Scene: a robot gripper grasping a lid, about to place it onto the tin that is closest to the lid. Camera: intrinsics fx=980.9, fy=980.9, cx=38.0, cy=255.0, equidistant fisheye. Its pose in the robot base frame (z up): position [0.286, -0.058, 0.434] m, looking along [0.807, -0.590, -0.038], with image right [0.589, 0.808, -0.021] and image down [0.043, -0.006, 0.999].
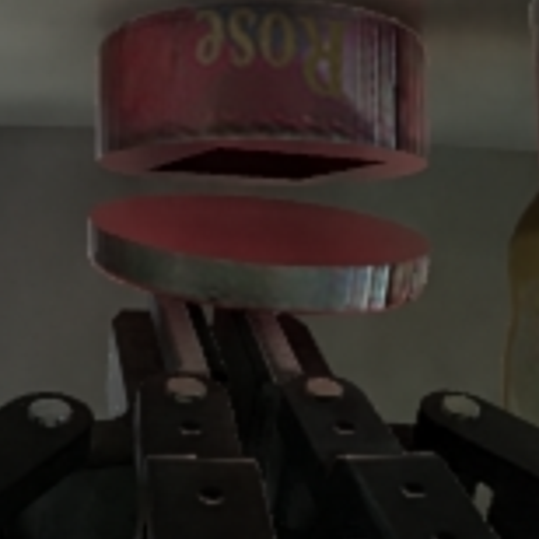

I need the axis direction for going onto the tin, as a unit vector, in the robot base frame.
[0.00, 0.00, -1.00]
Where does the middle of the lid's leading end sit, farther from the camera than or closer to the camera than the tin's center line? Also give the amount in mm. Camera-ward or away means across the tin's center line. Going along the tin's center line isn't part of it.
Unclear from this view: somewhere between 20.0 mm closer and 1.0 mm farther. A closer look or another angle would help.
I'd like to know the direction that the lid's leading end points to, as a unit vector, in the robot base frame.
[-0.20, 0.18, -0.96]
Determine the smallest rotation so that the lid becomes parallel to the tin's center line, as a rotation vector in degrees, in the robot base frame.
[-10, -12, 0]
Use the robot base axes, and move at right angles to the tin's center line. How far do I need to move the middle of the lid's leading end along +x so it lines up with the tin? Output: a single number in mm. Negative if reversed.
6.1
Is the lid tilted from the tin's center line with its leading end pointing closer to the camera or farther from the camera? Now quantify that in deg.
15° closer
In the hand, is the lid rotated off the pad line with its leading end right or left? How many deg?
0°
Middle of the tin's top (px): (262,166)
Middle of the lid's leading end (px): (260,224)
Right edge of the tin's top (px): (427,167)
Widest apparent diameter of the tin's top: 331 px
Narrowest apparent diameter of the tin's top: 45 px
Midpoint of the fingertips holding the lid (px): (199,335)
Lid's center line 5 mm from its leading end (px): (258,250)
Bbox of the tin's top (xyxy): [97, 139, 428, 184]
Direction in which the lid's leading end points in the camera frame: [0.04, -0.97, -0.23]
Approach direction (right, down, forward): [0.02, -1.00, 0.04]
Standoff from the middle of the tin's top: 12.1 mm
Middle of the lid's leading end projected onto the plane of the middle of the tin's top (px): (260,161)
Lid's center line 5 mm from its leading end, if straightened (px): (260,251)
